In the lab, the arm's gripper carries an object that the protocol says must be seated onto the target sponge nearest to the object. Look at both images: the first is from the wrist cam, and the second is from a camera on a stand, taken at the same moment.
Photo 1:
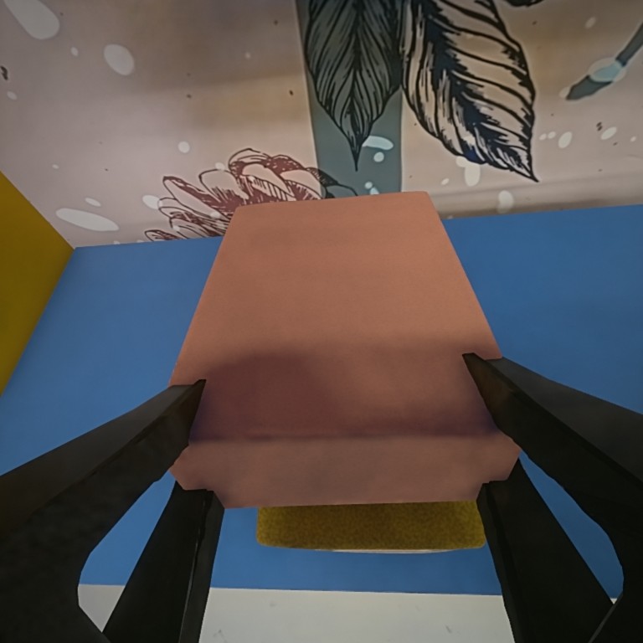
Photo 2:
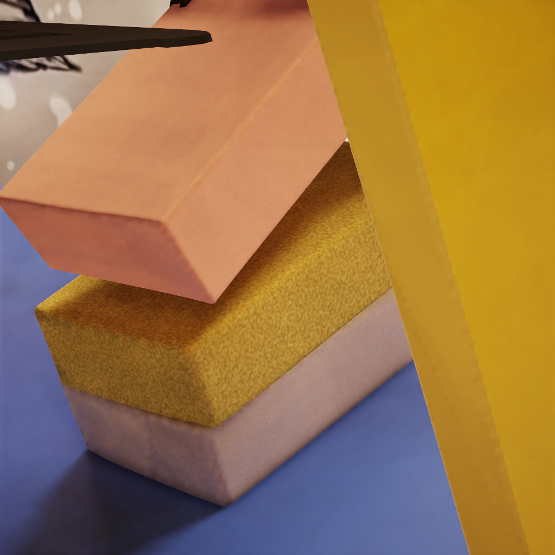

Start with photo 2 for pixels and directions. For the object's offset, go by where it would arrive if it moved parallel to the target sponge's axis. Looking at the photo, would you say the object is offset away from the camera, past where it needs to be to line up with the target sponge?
No
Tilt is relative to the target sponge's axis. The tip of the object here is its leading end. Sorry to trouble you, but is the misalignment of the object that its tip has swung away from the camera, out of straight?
Yes
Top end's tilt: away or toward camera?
toward
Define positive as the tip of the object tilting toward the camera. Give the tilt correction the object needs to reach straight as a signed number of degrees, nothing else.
9
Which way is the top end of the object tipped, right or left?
It's tipped left.
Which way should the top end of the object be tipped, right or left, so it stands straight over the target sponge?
It should be tipped right.
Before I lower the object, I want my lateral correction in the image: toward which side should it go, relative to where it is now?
The left.
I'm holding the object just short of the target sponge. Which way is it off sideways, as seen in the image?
Right.
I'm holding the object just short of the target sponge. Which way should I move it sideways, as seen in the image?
Left.
